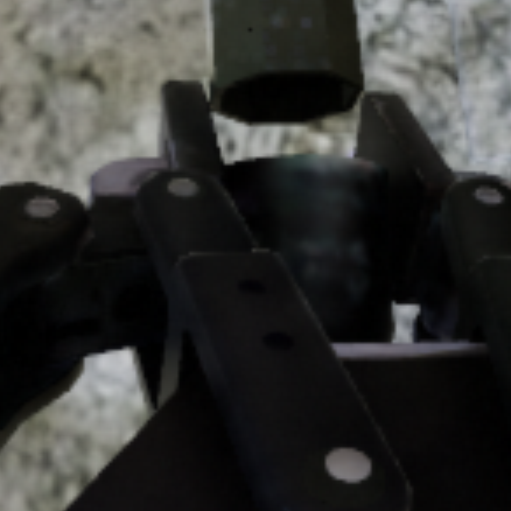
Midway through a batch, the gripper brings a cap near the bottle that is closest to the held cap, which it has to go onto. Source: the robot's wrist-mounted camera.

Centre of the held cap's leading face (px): [295, 179]
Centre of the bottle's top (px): [286, 99]
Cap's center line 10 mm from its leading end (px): [297, 239]
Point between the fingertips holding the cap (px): [279, 134]
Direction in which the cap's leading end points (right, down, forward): [0.02, -0.95, 0.30]
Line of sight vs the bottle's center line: 69 deg

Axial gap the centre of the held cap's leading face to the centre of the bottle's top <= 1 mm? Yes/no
No
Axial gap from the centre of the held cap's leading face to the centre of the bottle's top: 11.1 mm
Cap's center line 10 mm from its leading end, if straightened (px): [299, 238]
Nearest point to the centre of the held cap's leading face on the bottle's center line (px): [290, 165]

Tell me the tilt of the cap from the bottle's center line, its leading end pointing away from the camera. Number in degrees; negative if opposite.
-3

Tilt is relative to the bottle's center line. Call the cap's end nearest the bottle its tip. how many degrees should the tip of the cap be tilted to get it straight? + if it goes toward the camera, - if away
-3°

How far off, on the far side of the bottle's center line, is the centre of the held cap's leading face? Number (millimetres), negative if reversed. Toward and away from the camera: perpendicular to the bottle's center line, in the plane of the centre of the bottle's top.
7.6

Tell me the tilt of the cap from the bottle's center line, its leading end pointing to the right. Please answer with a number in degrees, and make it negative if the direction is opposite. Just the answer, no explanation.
2

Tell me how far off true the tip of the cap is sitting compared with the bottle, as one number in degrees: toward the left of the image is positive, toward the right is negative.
-2°
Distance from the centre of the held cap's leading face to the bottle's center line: 7.6 mm
